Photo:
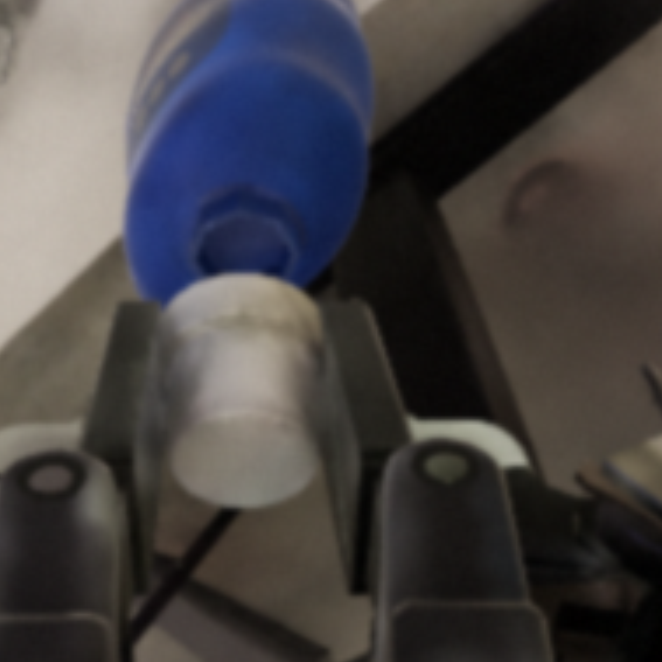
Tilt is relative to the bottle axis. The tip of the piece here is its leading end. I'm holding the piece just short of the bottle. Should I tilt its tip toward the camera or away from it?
Away from the camera.
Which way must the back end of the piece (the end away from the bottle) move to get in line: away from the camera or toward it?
Toward it
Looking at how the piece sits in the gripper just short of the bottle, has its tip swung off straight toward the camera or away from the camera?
Its tip has swung 7° toward the camera.
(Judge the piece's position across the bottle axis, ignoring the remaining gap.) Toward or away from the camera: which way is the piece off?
Toward the camera
